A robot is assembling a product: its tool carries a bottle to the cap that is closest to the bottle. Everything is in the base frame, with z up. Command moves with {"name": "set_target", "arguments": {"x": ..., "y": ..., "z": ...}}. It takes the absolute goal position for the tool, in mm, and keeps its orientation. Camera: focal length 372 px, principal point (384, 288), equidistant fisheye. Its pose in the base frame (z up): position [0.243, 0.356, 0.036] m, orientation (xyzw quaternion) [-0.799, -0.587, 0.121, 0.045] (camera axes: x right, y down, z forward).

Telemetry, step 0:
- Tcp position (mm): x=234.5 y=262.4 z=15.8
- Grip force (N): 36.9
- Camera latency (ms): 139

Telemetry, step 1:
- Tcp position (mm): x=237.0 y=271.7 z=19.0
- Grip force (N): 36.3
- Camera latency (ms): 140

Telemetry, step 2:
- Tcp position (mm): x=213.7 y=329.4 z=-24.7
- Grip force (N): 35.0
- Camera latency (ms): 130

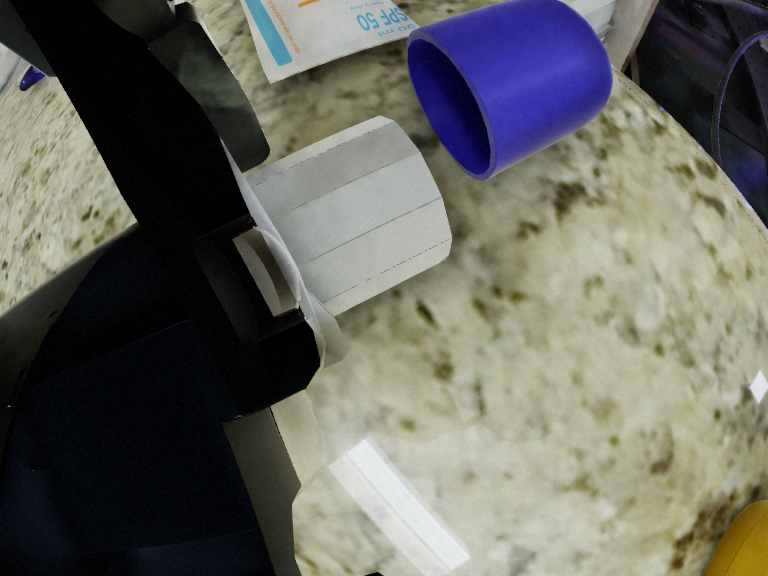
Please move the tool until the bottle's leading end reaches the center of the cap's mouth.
{"name": "set_target", "arguments": {"x": 197.9, "y": 343.4, "z": -22.2}}

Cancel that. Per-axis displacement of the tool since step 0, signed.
x=-20.8 y=67.0 z=-40.5

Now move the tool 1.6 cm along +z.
{"name": "set_target", "arguments": {"x": 213.7, "y": 329.4, "z": -8.7}}

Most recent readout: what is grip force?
35.0 N
